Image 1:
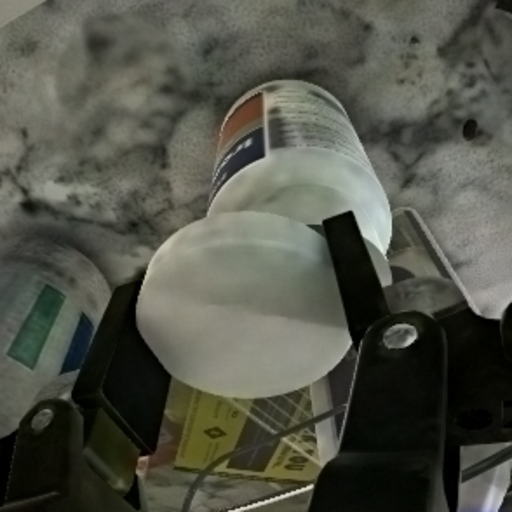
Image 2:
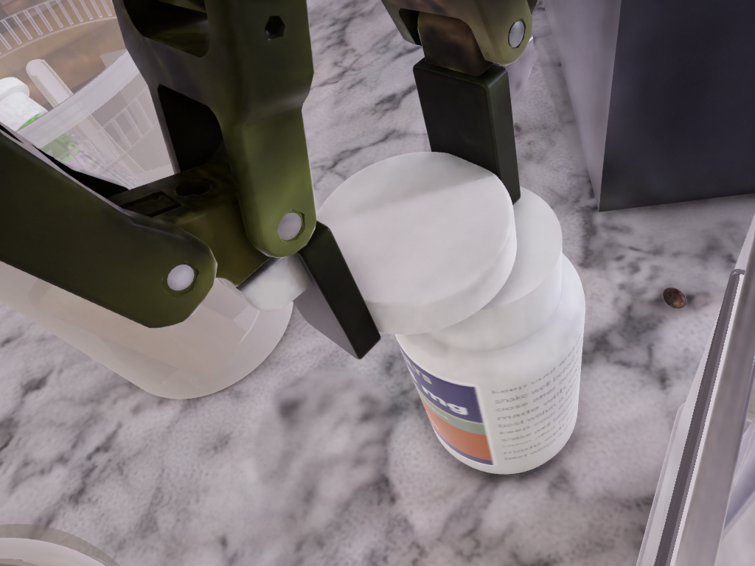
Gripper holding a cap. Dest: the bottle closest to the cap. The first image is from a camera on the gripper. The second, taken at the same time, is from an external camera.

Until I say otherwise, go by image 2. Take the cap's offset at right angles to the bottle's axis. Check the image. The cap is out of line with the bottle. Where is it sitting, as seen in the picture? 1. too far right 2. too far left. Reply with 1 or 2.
2
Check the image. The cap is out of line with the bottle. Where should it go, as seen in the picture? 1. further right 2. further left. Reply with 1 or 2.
1
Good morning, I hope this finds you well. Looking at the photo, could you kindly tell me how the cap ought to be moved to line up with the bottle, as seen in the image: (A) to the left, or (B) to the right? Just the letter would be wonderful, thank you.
B
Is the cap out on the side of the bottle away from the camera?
No
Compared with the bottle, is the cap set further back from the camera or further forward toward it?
Further forward
